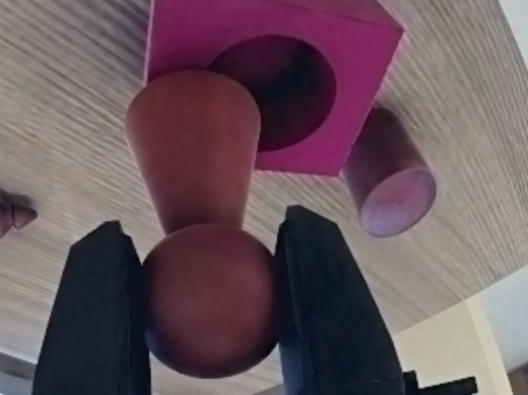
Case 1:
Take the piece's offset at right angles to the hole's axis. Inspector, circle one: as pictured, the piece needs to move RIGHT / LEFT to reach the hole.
Right
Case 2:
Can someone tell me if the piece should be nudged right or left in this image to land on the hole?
It should be nudged right.
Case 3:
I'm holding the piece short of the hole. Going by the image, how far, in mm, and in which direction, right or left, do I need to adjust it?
23 mm, right
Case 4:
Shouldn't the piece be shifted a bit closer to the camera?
Yes
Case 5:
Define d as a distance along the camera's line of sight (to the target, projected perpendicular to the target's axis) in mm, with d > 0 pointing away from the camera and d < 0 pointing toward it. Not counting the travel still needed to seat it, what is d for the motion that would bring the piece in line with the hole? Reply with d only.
-3
